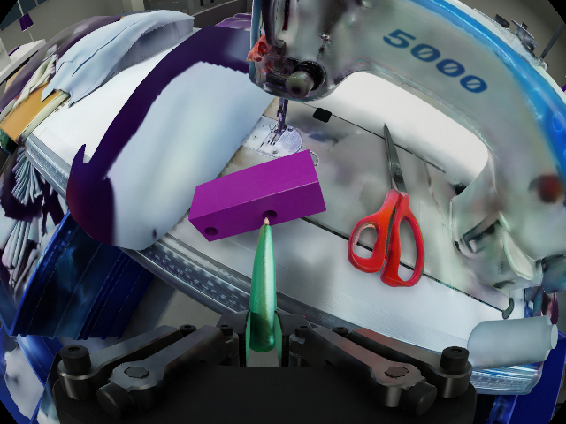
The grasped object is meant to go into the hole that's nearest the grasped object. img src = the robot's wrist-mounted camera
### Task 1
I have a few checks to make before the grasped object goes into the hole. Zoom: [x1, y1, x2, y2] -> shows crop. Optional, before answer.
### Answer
[210, 180, 310, 280]
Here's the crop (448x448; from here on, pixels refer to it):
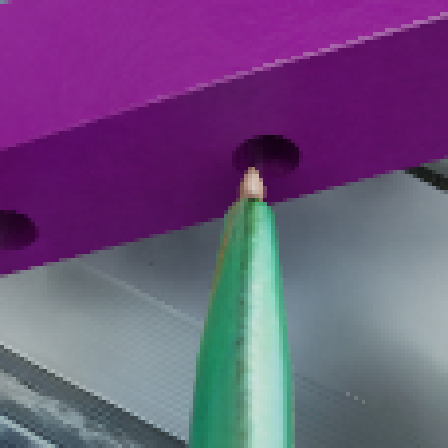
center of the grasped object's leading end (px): x=252, y=168
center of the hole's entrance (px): x=266, y=158
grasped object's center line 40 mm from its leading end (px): x=243, y=393
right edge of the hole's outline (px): x=300, y=156
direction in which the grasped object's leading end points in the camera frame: [0.00, -0.82, 0.57]
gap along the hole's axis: 2.1 mm
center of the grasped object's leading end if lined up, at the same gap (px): x=267, y=167
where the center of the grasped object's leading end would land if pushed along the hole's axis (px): x=252, y=158
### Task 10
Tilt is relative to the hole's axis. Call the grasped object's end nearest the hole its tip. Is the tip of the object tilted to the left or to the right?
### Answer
The tip is tilted to the right.
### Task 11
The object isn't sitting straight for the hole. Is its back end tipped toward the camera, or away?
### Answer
Away
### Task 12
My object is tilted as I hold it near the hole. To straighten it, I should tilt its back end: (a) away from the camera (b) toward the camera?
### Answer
b
